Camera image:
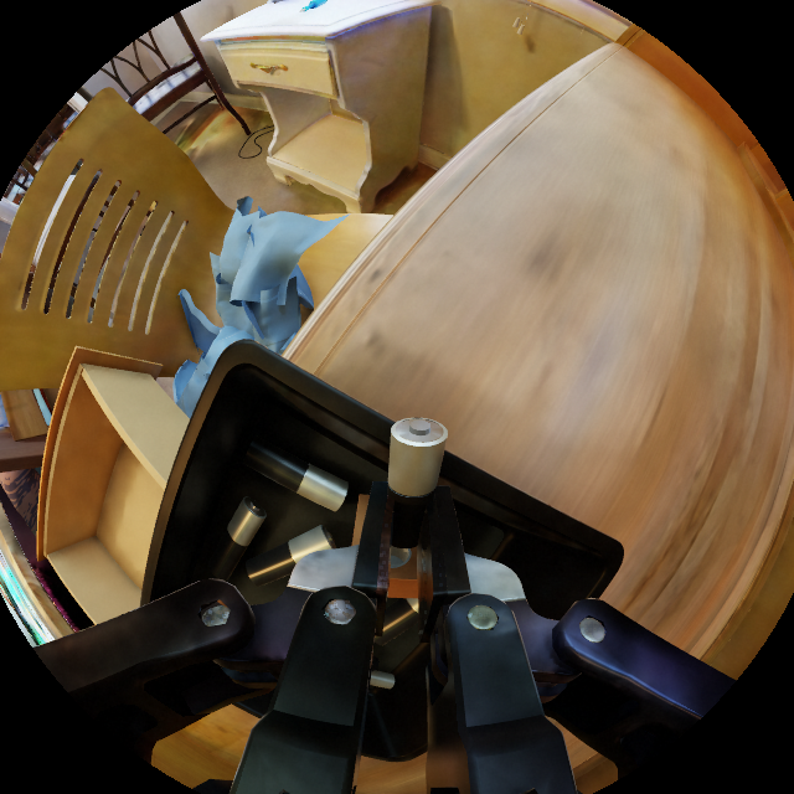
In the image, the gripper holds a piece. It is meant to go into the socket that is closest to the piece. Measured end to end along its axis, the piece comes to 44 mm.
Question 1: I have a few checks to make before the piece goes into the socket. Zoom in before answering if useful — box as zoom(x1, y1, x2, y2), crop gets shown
zoom(270, 440, 470, 640)
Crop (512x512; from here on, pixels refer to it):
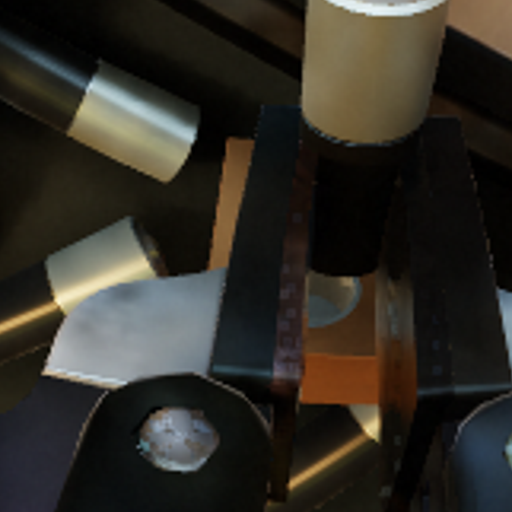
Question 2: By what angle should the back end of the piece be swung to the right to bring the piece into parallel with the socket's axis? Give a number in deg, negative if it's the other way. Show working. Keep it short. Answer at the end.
Leading end at (343, 247)
30 mm back along its center line: (368, 80)
If it were straight, that would be at (372, 78)
The difference has a component of 4.1 px to the left
At about 10.98 px/mm, that's 4.1 / 10.98 = 0.4 mm
Its back end leans asin(0.4 / 30) = 1° that way, so its leading end points to the right
Final answer: 1
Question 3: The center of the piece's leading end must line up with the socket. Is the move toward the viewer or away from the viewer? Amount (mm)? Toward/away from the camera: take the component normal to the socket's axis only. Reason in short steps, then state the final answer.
Leading end at (343, 247), socket at (302, 287)
Gap along the axis ≈ 15.4 mm
Pushed straight in, it lands at (332, 304)
Its miss has a component of 12.3 px toward the viewer
Scale that way ≈ 6.32 px/mm
Offset = 12.3 / 6.32 = 1.9 mm
Final answer: away, 1.9 mm
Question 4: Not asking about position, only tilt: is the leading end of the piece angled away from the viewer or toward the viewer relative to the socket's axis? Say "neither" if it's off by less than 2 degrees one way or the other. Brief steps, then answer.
If it were straight, the piece would be seen about 31° from end-on
It's seen about 31° from end-on
Its back end leans 31 - 31 = 0°
Final answer: neither
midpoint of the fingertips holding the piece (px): (350, 179)
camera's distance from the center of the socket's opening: 11.0 cm
